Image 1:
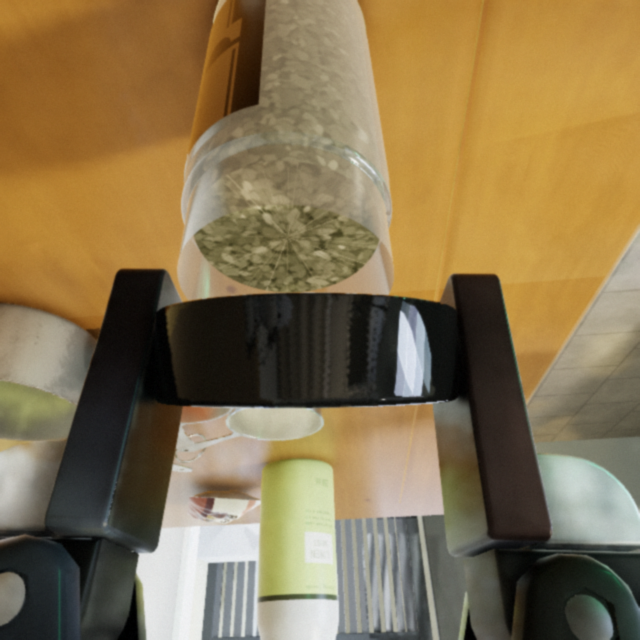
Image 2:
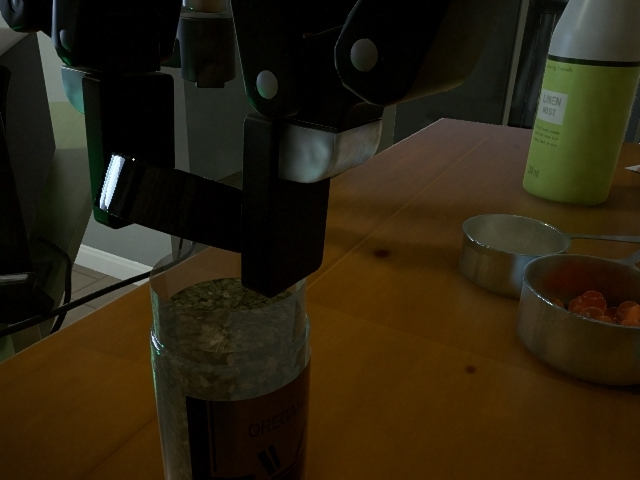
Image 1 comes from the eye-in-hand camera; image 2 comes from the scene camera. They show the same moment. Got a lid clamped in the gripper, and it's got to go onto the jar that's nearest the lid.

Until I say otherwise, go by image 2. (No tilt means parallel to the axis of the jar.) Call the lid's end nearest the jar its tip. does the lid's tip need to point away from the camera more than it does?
yes

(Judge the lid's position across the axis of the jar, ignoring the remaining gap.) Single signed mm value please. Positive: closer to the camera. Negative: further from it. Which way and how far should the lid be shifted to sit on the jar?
-2.9

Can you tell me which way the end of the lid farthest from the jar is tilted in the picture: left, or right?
Right

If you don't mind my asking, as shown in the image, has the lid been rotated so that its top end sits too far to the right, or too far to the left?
Its top end sits 19° too far to the right.

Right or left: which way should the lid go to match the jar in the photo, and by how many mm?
Right, 8.4 mm

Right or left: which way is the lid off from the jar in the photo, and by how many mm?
Left, 8.4 mm

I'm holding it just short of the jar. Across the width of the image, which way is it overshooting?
To the left.
